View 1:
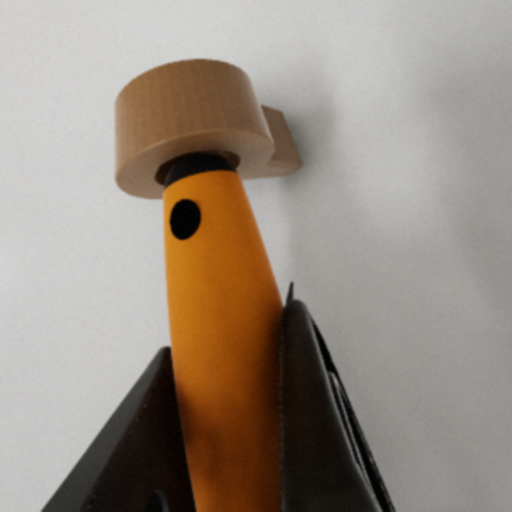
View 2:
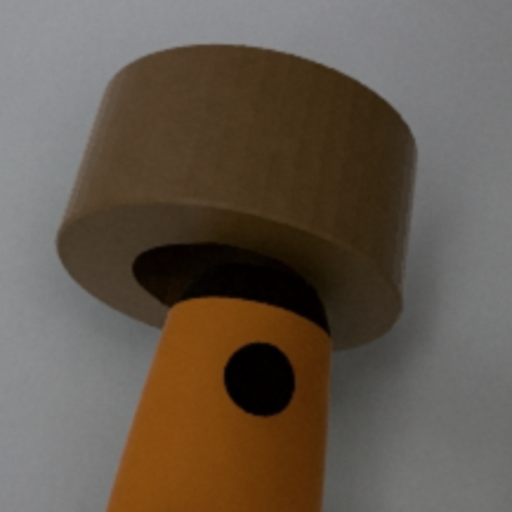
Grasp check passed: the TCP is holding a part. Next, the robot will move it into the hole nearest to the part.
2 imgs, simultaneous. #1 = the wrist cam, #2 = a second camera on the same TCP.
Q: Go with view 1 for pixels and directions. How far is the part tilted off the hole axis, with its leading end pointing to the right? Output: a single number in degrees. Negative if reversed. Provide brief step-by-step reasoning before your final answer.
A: Leading end at (198, 165)
50 mm back along its center line: (243, 405)
If it were straight, that would be at (242, 406)
The difference has a component of 1.2 px to the right
At about 5.09 px/mm, that's 1.2 / 5.09 = 0.2 mm
Its tail end leans asin(0.2 / 50) = 0° that way
Answer: 0
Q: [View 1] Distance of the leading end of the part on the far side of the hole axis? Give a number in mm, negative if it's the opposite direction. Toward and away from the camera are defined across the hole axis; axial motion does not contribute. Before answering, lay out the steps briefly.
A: View 1: leading end at (198, 165), hole at (198, 170)
View 2: leading end at (258, 288), hole at (225, 288)
Let g be the gap along the axis, d the offset away from view 1's camera, and s the offset to the right in view 1
s ≈ 0.2 mm
In view 1 it looks -1.3 mm out along the axis: 0.93 g + 0.36 d = -1.3
In view 2 it looks 4.4 mm across the axis (right is positive): -0.58 d + 0.81 s = 4.4
Solving: g = 1.4 mm, d = -7.3 mm
Answer: -7.3
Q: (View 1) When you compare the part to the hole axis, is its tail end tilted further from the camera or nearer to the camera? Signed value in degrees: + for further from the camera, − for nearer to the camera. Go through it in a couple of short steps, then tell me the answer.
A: Leading end at (198, 165)
50 mm back along its center line: (243, 405)
If it were straight, that would be at (242, 406)
The difference has a component of 0.3 px further from the camera
At about 1.08 px/mm, that's 0.3 / 1.08 = 0.3 mm
Its tail end leans asin(0.3 / 50) = 0° that way
Answer: 0
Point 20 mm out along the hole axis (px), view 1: (211, 239)
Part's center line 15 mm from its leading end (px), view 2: (237, 395)
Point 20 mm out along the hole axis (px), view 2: (195, 426)
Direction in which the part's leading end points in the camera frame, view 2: [0.19, -0.81, 0.55]
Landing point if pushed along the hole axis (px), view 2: (259, 278)
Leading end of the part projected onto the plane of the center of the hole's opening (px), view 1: (197, 161)
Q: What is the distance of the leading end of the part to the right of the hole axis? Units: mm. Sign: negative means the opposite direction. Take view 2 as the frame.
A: 4.5
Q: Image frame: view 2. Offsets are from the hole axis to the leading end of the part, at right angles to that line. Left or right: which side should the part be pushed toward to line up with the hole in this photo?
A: left
